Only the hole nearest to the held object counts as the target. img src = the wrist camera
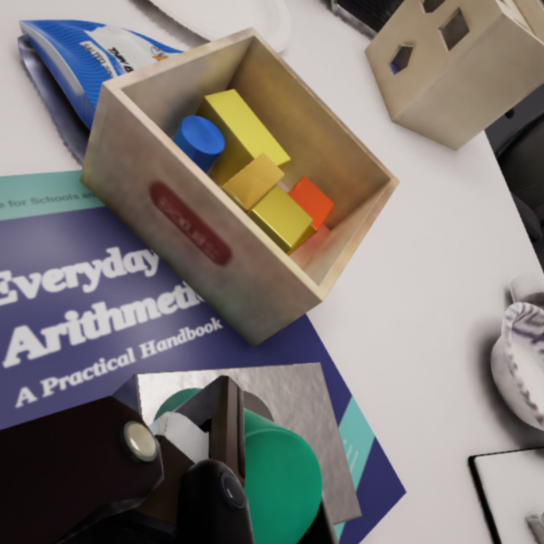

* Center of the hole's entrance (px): (243, 429)
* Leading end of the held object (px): (192, 428)
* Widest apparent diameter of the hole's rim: 82 px
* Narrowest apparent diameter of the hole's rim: 67 px
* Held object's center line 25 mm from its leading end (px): (214, 448)
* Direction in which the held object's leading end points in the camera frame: [-0.34, 0.01, 0.94]
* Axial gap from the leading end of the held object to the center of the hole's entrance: 7.0 mm
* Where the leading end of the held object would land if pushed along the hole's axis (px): (184, 431)
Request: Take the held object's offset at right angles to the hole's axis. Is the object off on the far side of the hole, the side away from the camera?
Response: No
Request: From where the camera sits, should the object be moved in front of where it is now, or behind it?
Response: behind
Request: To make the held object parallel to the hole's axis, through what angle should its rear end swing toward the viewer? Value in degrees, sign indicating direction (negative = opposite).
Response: -14
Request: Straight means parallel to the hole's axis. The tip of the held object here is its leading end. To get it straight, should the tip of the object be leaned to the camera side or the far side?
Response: Lean it 14° to the camera side.
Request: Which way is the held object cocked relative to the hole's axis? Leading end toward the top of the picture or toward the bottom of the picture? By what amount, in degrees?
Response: 19° up
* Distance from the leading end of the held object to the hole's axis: 25.7 mm
